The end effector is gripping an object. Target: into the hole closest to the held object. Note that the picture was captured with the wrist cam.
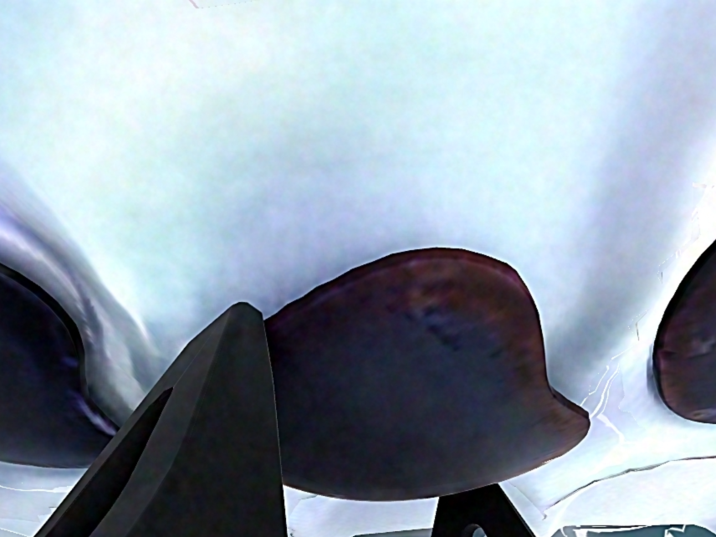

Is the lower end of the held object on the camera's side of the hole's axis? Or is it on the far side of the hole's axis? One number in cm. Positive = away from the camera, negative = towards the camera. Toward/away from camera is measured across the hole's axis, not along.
1.26
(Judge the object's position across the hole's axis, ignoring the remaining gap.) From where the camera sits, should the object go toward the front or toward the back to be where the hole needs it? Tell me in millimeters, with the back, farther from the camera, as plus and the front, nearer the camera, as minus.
-12.6 mm
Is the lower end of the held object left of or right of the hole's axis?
Right
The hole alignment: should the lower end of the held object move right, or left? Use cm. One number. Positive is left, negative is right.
0.07
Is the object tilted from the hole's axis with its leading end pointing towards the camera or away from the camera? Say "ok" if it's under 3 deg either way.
Towards
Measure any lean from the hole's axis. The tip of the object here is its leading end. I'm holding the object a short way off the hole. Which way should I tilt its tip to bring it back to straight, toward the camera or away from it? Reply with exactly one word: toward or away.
away
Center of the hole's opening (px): (388, 359)
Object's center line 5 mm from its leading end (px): (393, 445)
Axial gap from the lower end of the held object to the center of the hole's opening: 0.76 cm
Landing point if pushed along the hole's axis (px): (392, 399)
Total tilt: 8 deg
